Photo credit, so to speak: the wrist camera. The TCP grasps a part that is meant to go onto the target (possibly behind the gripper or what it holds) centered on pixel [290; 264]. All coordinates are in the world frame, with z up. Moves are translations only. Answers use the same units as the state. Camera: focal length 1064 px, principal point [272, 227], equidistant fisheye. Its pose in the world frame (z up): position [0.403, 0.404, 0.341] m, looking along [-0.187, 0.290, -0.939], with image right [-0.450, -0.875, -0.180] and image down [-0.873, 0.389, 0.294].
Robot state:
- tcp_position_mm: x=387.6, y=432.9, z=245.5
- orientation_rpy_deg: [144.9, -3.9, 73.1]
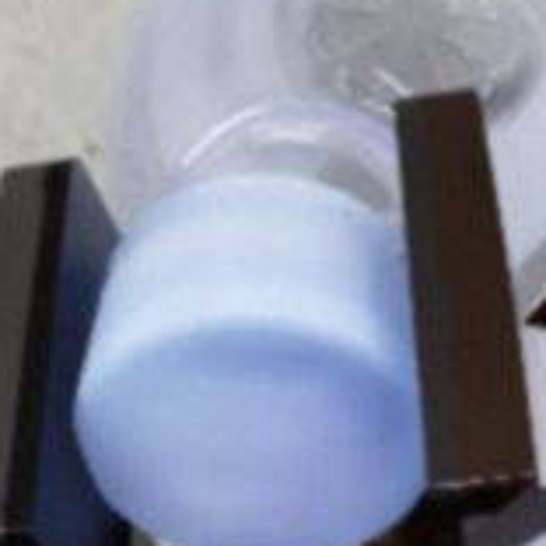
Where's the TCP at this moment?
x=387.6, y=432.9, z=245.5
